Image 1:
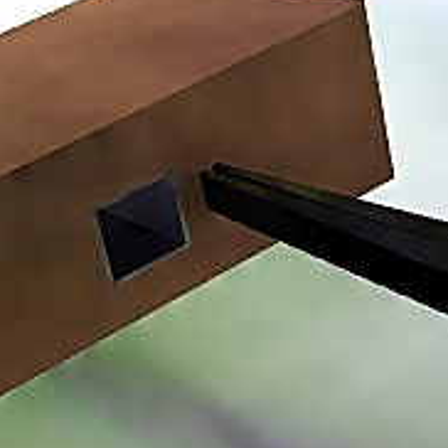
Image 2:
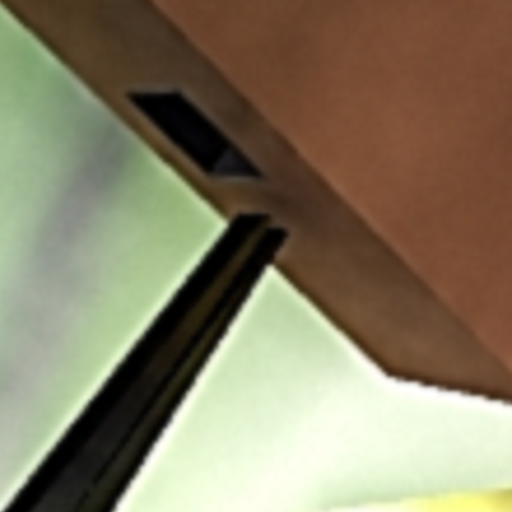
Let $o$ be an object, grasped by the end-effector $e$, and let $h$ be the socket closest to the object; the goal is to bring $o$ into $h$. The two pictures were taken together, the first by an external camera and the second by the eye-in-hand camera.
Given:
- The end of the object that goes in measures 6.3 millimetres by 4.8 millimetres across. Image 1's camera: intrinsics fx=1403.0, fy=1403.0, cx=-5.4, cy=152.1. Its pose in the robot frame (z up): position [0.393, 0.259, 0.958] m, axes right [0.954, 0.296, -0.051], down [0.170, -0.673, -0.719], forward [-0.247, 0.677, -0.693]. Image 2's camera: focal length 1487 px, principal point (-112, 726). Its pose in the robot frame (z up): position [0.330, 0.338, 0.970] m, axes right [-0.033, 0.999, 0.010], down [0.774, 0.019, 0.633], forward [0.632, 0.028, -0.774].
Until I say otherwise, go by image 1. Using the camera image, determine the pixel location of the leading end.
(211, 185)
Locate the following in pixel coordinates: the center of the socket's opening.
(142, 228)
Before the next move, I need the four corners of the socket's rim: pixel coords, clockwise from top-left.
(95, 211), (169, 174), (186, 243), (114, 282)
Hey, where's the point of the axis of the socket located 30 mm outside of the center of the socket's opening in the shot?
(323, 303)
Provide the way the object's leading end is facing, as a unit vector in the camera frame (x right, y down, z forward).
[-0.50, -0.20, 0.84]
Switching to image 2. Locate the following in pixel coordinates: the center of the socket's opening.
(194, 135)
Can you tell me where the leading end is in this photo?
(264, 222)
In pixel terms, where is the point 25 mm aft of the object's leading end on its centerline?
(96, 459)
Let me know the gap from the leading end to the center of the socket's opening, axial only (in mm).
2 mm
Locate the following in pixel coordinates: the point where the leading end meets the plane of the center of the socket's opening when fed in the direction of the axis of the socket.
(275, 206)
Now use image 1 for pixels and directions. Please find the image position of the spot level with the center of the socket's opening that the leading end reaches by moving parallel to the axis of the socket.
(203, 182)
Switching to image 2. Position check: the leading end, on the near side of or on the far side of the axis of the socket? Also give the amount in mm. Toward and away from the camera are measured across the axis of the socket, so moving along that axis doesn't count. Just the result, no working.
Far side, 3 mm
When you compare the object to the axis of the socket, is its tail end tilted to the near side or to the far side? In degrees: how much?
Far side, 1°
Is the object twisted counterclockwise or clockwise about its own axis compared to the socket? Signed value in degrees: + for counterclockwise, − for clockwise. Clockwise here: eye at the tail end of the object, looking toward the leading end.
0
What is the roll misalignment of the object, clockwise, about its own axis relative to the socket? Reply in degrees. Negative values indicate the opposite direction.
0
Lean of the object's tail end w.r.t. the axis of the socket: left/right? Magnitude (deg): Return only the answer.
0°
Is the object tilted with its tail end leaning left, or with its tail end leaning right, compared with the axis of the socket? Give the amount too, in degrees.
0°
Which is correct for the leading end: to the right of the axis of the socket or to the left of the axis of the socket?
Right
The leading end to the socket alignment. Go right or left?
Left
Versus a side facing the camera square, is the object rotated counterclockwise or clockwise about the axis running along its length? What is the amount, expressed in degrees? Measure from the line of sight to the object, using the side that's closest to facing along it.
Can't tell exactly from this view: somewhere between 36° clockwise and 6° clockwise. A closer look or another angle would help.
